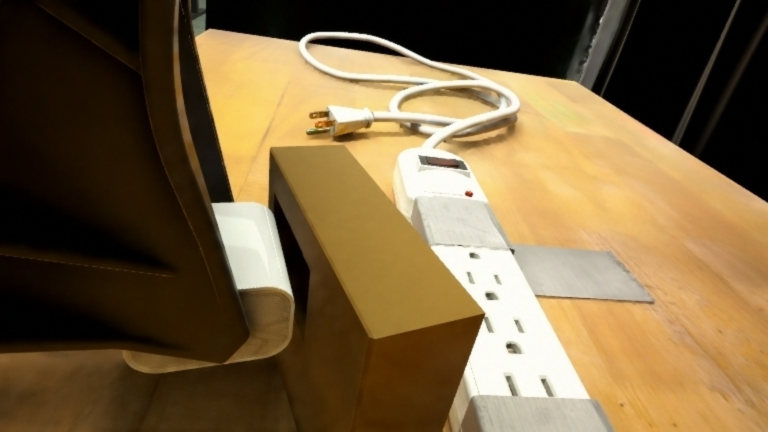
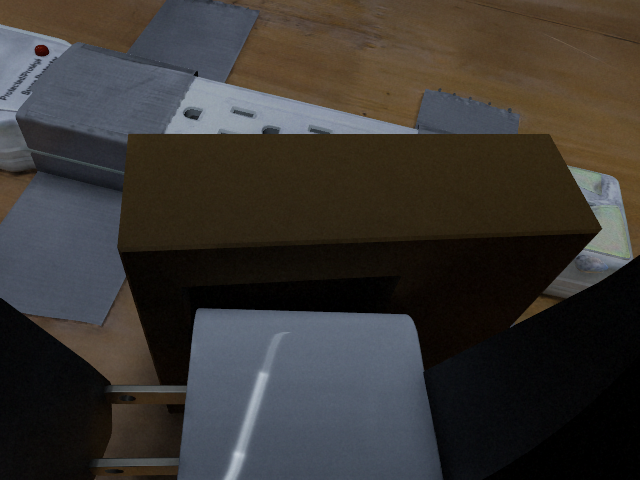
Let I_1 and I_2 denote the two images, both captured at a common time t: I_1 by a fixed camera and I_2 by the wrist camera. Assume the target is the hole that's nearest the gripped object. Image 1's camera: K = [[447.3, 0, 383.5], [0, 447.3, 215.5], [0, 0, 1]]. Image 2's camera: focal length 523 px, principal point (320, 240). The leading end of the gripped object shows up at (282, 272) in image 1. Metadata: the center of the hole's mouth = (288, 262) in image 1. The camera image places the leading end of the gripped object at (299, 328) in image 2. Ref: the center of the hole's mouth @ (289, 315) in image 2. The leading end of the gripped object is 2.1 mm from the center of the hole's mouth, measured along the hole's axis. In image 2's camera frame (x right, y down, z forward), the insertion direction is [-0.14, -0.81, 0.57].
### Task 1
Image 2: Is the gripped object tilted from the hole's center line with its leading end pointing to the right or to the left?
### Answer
Right
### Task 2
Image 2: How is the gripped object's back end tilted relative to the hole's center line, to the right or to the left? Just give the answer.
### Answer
Left
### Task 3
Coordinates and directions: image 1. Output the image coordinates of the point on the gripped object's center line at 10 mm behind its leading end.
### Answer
(249, 275)
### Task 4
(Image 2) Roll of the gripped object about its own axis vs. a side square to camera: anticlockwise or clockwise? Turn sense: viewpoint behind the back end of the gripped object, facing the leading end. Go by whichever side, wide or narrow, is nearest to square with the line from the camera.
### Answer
Clockwise
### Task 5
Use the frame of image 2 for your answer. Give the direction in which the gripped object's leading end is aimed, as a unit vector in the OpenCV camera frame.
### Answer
[-0.05, -0.80, 0.59]
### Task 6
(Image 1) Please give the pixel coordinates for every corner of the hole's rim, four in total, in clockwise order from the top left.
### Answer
(274, 192), (310, 269), (303, 343), (272, 258)
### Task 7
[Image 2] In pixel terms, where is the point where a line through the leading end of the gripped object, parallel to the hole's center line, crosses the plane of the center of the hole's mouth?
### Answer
(298, 319)
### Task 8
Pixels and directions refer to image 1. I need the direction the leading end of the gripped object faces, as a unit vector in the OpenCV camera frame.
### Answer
[0.93, -0.03, 0.36]
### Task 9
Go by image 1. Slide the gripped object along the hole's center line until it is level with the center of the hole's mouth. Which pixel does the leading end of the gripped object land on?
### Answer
(289, 271)
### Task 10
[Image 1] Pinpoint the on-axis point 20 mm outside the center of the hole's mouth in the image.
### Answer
(221, 272)
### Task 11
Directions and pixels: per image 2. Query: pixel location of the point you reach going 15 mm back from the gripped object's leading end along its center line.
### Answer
(301, 397)
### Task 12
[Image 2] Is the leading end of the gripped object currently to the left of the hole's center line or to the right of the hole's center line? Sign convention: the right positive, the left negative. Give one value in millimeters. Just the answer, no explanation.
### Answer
+1.8
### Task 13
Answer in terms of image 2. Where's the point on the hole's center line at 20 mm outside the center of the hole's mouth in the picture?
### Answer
(300, 410)
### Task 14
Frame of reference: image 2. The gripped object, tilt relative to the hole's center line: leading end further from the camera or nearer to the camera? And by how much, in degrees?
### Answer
Further, 2 degrees
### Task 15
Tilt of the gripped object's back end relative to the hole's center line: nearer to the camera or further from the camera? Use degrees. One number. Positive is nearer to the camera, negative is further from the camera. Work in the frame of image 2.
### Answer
+2
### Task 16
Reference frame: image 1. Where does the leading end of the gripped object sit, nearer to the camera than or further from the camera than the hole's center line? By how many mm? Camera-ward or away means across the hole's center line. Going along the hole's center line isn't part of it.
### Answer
Nearer, 0.4 mm
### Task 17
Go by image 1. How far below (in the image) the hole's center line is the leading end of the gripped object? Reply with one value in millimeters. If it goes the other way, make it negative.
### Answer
+2.9
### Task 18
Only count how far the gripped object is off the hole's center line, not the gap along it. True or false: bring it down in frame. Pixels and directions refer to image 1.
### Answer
False
